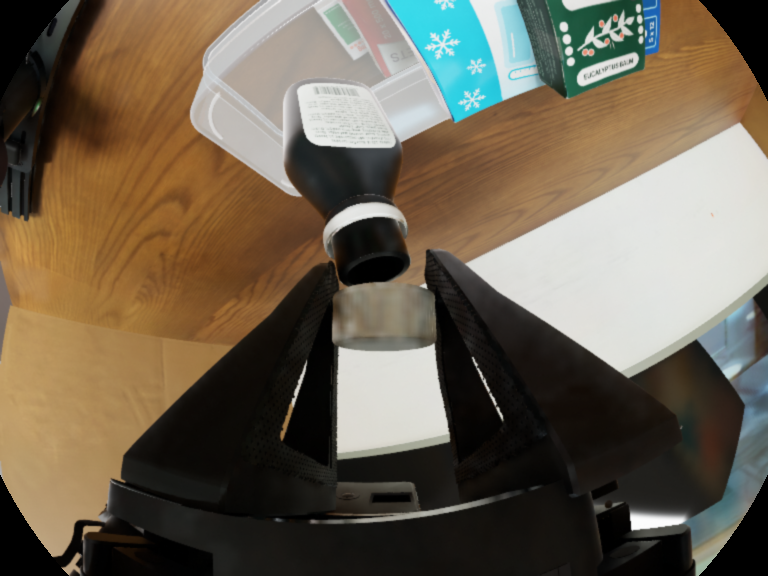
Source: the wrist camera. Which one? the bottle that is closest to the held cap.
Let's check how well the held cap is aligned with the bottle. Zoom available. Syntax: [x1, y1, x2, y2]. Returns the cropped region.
[300, 220, 470, 390]
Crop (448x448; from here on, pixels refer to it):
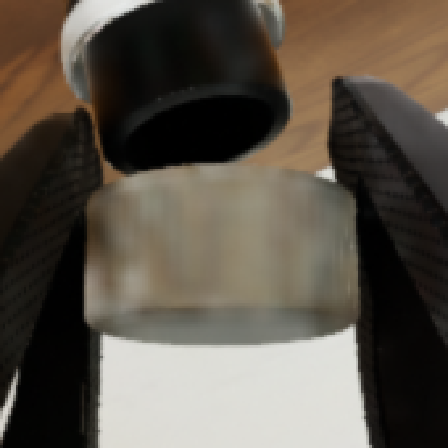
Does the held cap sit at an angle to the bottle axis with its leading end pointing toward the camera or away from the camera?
toward
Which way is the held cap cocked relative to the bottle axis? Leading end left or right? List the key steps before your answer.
Leading end at (221,210)
10 mm back along its center line: (222,296)
If it were straight, that would be at (244,292)
The difference has a component of 22.6 px left
At about 9.08 px/mm, that's 22.6 / 9.08 = 2.5 mm
Its back end leans asin(2.5 / 10) = 14° that way, so its leading end points right
Final answer: right
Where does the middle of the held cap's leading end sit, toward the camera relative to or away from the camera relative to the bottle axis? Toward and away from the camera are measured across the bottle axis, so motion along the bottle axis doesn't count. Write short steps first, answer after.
Leading end at (221,210), bottle at (199,137)
Gap along the axis ≈ 11.9 mm
Pushed straight on, it lands at (196,120)
Its miss has a component of 17.3 px toward the camera
Scale that way ≈ 3.65 px/mm
Offset = 17.3 / 3.65 = 4.7 mm
Final answer: toward
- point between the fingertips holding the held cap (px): (213,117)
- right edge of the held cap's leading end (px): (355,205)
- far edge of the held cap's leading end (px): (232,244)
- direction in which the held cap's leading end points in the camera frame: [-0.01, -0.94, 0.34]
